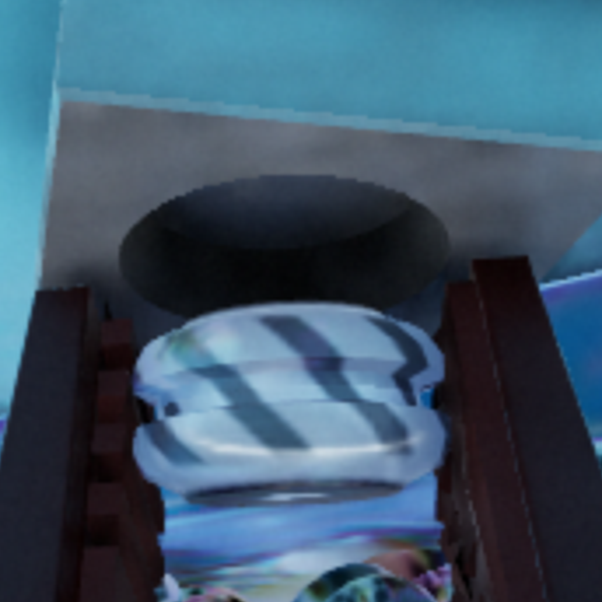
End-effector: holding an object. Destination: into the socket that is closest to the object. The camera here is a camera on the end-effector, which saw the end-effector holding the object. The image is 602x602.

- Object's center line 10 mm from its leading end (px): (292, 467)
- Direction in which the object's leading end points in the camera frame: [-0.04, -0.91, 0.41]
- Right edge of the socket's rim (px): (449, 253)
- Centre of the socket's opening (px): (283, 261)
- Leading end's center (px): (283, 325)
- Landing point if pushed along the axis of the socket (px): (282, 297)
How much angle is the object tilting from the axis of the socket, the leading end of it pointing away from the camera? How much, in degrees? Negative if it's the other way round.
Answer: -11
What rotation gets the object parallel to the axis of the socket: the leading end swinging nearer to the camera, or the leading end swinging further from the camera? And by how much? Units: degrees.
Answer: 11° further
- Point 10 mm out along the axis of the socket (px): (291, 399)
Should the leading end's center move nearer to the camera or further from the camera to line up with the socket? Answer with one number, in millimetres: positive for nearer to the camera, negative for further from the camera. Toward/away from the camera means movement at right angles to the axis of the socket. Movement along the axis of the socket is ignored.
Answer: 6
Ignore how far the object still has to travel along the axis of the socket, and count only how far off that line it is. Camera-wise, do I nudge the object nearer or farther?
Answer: nearer
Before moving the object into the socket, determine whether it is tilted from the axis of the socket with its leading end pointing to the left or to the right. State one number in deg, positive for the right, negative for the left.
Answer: 0
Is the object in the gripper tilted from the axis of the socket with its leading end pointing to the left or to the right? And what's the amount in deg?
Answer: 0°
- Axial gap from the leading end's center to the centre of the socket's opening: 2 mm
